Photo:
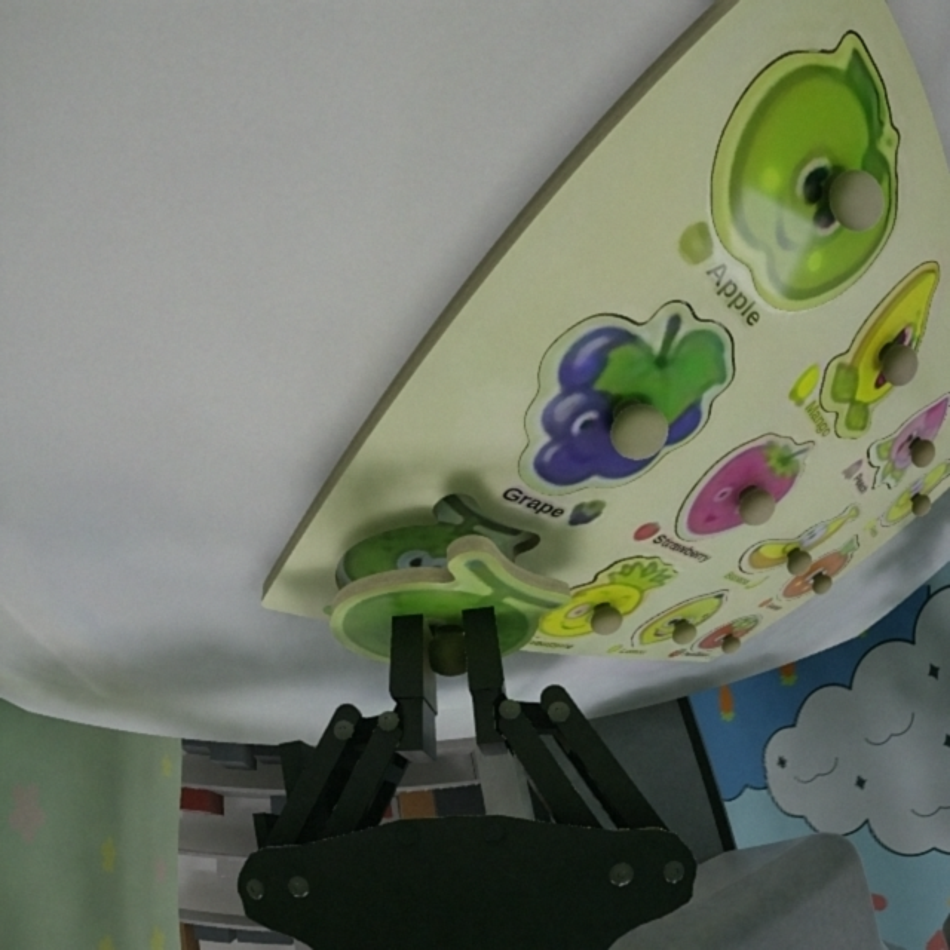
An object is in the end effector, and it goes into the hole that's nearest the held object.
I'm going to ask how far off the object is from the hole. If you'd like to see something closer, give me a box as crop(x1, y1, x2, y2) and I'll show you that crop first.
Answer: crop(180, 370, 660, 850)
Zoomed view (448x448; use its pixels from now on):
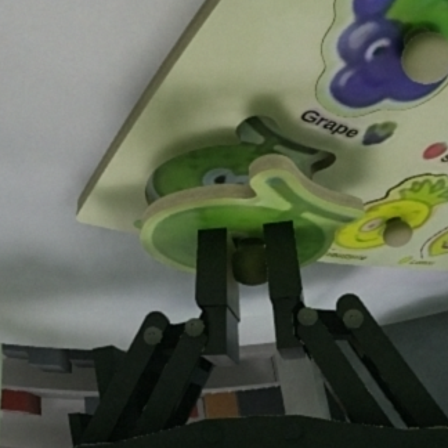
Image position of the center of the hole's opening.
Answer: (240, 184)
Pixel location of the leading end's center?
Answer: (249, 223)
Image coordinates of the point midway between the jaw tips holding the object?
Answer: (250, 236)
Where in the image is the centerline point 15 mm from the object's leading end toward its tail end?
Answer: (252, 276)
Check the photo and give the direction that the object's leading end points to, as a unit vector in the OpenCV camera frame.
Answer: [-0.08, -0.73, 0.68]
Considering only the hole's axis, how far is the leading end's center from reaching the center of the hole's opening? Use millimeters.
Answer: 19.9 mm
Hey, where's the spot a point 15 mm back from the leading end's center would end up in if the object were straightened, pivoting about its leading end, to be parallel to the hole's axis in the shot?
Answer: (257, 275)
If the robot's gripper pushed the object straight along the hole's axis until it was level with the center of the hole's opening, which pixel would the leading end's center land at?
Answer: (240, 163)
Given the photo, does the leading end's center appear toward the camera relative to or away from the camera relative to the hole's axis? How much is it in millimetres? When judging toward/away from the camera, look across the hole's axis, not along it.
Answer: Toward, 11.8 mm
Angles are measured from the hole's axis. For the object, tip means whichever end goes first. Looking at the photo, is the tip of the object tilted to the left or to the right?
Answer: To the right.
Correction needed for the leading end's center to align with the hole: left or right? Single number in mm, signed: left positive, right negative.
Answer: 1.0
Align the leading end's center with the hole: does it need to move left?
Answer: Yes
